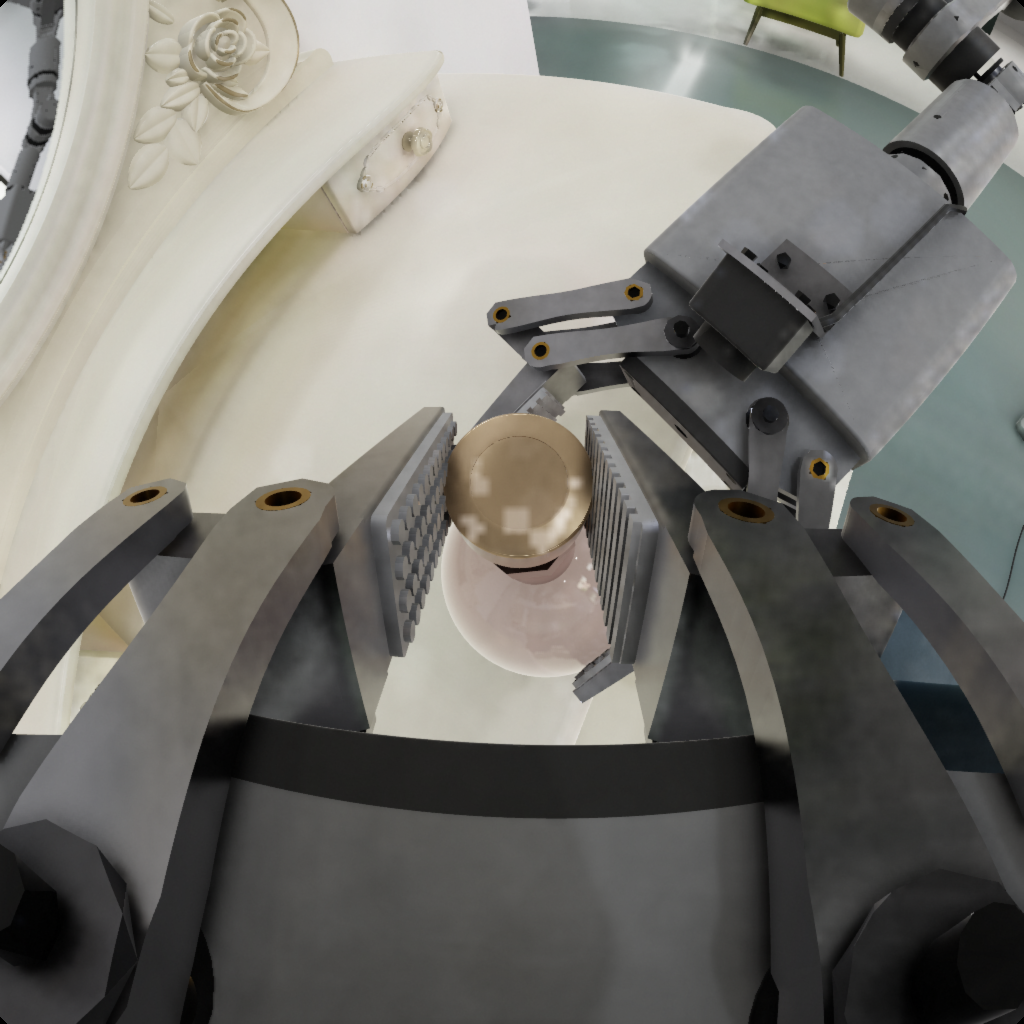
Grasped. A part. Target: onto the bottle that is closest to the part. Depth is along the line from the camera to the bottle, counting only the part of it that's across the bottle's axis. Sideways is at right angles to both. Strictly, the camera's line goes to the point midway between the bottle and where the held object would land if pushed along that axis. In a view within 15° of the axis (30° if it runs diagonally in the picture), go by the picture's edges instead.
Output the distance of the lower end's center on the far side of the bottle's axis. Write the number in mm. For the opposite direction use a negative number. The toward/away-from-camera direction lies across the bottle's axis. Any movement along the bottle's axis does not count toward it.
+3.2
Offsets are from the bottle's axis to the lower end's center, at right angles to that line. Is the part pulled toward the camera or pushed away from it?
pushed
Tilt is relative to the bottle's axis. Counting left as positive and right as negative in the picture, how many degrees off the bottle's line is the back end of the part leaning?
-6°
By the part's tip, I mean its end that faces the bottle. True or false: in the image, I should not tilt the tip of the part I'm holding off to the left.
True
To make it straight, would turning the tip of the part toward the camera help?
Yes
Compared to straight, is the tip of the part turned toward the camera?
No
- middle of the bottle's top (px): [523, 522]
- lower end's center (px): [519, 501]
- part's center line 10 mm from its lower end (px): [519, 488]
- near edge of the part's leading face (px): [552, 560]
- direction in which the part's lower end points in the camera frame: [0.03, 0.24, 0.97]
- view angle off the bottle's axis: 15°
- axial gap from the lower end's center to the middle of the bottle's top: 5.0 mm
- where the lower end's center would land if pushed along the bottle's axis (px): [523, 507]
